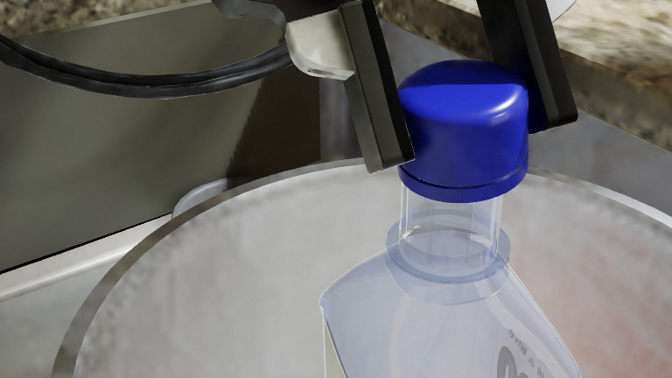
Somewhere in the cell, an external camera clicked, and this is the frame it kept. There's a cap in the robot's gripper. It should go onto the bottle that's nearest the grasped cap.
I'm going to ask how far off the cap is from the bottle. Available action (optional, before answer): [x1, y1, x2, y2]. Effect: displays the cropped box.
[390, 50, 590, 250]
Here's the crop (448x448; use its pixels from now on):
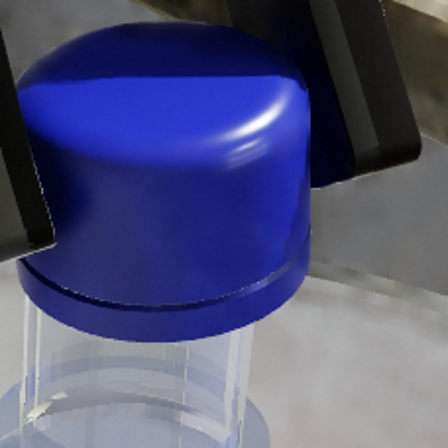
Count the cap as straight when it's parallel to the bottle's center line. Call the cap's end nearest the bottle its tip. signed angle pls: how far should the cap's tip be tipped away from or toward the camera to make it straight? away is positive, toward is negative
-5°
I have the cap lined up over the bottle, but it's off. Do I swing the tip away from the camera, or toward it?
Toward the camera.
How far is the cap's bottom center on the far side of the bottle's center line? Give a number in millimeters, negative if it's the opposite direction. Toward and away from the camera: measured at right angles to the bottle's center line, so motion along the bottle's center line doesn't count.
1.5
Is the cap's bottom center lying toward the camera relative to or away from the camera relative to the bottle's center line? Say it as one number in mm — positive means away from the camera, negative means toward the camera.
1.5
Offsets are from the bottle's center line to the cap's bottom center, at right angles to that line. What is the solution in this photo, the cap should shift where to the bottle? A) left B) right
A
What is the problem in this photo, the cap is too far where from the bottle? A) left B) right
B
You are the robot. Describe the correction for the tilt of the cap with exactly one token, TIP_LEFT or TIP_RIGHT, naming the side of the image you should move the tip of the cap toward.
TIP_LEFT
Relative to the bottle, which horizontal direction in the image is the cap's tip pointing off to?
Right
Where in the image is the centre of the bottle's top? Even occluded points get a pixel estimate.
(139, 282)
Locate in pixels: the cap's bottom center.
(161, 255)
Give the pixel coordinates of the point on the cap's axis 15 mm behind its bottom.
(156, 137)
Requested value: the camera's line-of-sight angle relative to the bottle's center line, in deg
60
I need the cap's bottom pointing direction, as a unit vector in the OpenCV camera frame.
[0.12, 0.81, 0.58]
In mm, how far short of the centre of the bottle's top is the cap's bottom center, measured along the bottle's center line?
2.7 mm
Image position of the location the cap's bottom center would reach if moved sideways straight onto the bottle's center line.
(141, 261)
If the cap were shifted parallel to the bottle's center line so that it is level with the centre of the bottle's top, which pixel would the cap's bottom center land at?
(159, 277)
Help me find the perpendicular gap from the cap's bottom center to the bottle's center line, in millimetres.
2.6
